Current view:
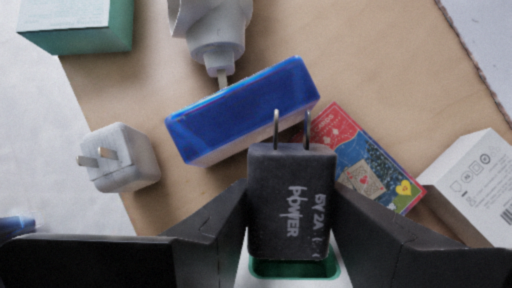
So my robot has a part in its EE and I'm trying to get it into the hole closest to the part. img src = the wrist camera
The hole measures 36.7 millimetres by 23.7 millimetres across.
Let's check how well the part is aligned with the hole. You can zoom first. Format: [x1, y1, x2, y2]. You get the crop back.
[180, 38, 430, 288]
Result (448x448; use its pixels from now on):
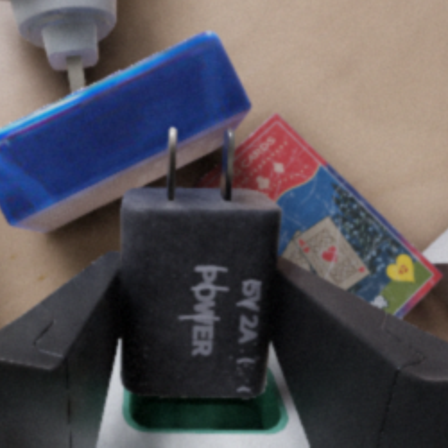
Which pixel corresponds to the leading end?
[189, 370]
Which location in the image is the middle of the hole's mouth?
[201, 390]
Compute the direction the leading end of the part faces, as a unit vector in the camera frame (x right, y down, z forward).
[-0.01, 0.97, 0.22]
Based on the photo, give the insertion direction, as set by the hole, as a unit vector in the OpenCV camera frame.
[0.01, 0.95, 0.31]
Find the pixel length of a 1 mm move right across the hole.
4.0
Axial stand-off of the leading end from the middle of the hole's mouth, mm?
5.3 mm
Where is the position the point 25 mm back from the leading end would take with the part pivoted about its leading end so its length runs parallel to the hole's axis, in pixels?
[192, 284]
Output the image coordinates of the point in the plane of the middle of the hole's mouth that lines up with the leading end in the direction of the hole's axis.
[189, 386]
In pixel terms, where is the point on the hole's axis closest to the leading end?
[201, 374]
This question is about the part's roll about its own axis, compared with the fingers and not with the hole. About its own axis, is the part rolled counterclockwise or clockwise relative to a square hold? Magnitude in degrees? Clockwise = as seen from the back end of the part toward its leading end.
Counterclockwise, 1°
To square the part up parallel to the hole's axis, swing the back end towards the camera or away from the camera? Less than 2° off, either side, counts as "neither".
Towards
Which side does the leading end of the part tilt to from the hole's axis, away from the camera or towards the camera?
Towards
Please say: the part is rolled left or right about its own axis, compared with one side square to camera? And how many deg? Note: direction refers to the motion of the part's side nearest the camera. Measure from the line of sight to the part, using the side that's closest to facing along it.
Right, 8°
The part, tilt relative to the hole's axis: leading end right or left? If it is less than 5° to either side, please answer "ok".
ok
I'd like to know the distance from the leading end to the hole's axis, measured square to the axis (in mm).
3.2 mm
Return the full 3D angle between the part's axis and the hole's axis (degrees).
6°
